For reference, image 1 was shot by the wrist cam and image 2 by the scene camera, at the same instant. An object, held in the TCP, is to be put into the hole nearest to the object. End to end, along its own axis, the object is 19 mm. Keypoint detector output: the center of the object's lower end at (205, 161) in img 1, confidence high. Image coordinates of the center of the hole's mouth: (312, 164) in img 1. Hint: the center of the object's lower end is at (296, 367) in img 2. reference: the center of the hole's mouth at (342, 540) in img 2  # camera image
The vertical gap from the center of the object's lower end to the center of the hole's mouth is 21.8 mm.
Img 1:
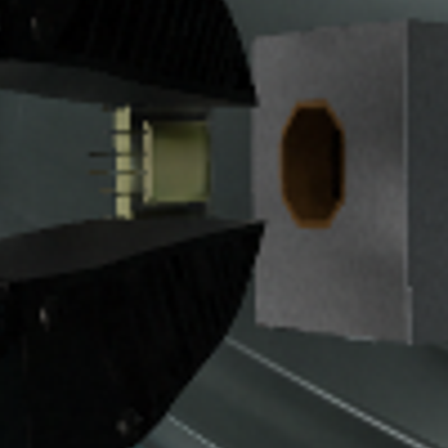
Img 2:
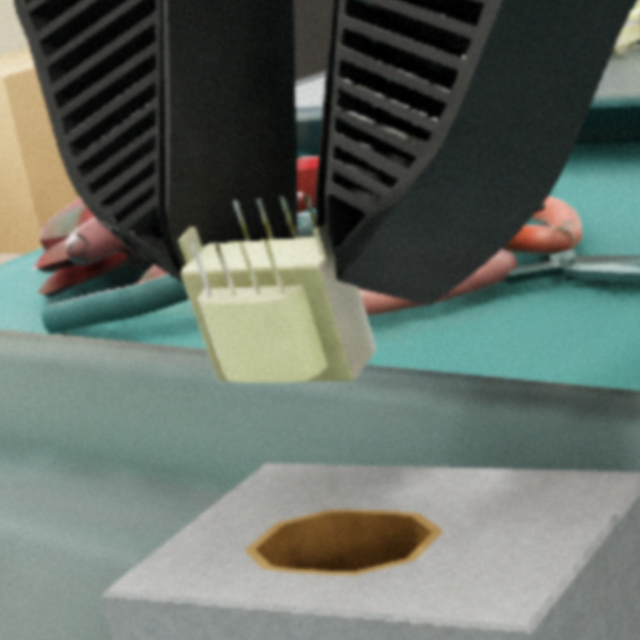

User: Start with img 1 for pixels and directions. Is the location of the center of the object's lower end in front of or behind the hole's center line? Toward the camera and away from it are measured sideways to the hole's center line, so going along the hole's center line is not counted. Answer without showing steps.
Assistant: behind
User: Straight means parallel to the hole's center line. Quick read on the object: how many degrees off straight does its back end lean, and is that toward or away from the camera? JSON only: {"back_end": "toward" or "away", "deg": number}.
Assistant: {"back_end": "away", "deg": 12.2}
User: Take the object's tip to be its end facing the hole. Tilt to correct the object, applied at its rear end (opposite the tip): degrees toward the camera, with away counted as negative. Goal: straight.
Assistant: 12.2°
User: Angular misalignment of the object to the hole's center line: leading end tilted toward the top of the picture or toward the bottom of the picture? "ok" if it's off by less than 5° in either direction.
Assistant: ok
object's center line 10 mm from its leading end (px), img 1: (149, 162)
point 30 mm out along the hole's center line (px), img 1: (170, 165)
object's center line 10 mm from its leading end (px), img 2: (271, 289)
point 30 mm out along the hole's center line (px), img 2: (294, 292)
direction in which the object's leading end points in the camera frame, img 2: [0.32, 0.85, 0.42]
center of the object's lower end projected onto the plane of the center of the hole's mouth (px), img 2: (331, 546)
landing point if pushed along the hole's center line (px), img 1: (306, 161)
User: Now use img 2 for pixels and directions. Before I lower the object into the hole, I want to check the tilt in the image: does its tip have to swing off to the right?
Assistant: No
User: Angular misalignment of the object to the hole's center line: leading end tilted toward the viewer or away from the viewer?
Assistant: away
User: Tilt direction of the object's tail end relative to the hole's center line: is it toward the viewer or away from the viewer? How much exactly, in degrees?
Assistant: 10.7° toward
